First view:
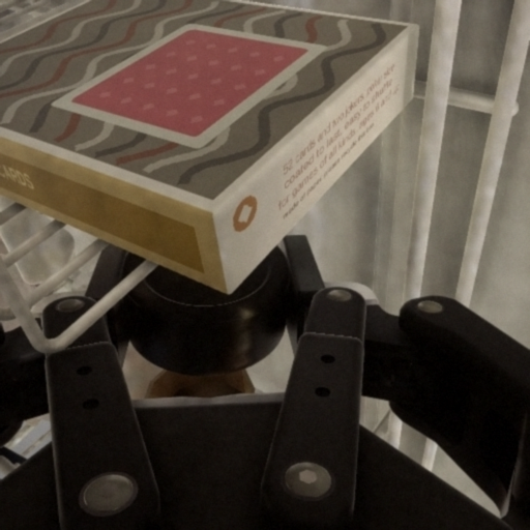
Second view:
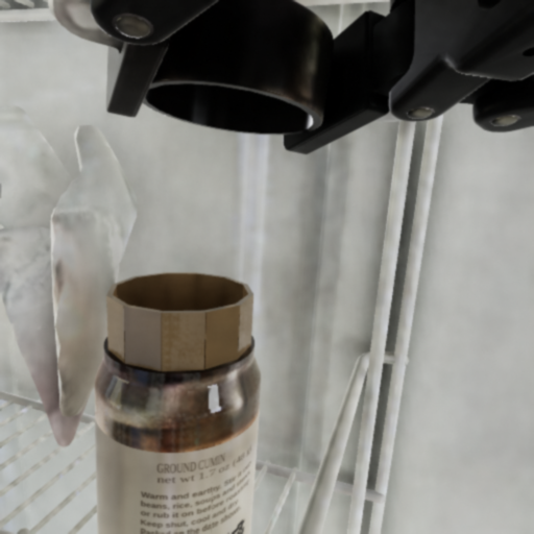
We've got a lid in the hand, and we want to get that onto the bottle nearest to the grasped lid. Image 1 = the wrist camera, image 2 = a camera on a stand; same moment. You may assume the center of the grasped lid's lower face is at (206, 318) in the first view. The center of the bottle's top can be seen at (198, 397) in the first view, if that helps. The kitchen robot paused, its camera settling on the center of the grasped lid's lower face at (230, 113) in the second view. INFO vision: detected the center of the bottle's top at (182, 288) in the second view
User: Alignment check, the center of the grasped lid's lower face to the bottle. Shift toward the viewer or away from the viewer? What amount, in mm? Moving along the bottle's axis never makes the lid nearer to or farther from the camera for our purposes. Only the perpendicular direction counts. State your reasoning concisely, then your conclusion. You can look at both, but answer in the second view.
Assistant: The second view: lower end at (230, 113), bottle at (182, 288)
The first view: lower end at (206, 318), bottle at (198, 397)
Let g be the gap along the axis, d the offset away from the second view's camera, and s the offset to the right in the second view
s ≈ 11.0 mm
In the second view it looks 42.4 mm out along the axis: 0.96 g + 0.29 d - 0.01 s = 42.4
In the first view it looks 20.2 mm out along the axis: 0.6 g + 0.7 d - 0.39 s = 20.2
Solving: g = 45.5 mm, d = -4.0 mm
Answer: away, 4.0 mm
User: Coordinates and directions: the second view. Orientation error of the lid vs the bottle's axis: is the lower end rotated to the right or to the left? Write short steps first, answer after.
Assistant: Lower end at (230, 113)
10 mm back along its center line: (235, 70)
If it were straight, that would be at (232, 68)
The difference has a component of 3.6 px to the right
At about 4.23 px/mm, that's 3.6 / 4.23 = 0.9 mm
Its top leans asin(0.9 / 10) = 5° that way, so its lower end points to the left
Answer: left
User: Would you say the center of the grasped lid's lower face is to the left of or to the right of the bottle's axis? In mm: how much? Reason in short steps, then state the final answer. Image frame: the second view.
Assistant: Lower end at (230, 113), bottle at (182, 288)
Gap along the axis ≈ 45.7 mm
Pushed straight on, it lands at (223, 294)
Its miss has a component of 41.4 px to the right
Scale that way ≈ 3.76 px/mm
Offset = 41.4 / 3.76 = 11.0 mm
Answer: right, 11.0 mm
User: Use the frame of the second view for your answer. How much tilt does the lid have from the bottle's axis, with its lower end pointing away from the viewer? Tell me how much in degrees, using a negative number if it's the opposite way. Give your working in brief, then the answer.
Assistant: If it were straight, the lid would be seen about 96° from end-on
It's seen about 103° from end-on
Its top leans 103 - 96 = 7° away from the viewer, so its lower end points toward the viewer
Answer: -7
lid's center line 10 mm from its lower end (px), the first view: (206, 289)
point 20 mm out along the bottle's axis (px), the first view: (188, 360)
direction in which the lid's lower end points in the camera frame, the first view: [-0.04, 0.81, 0.58]
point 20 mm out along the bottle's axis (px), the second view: (183, 215)
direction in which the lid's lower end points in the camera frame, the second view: [-0.13, 0.99, 0.09]
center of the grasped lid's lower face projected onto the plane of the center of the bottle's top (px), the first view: (226, 411)
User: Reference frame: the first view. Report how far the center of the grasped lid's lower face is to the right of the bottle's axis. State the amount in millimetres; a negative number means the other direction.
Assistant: 8.0
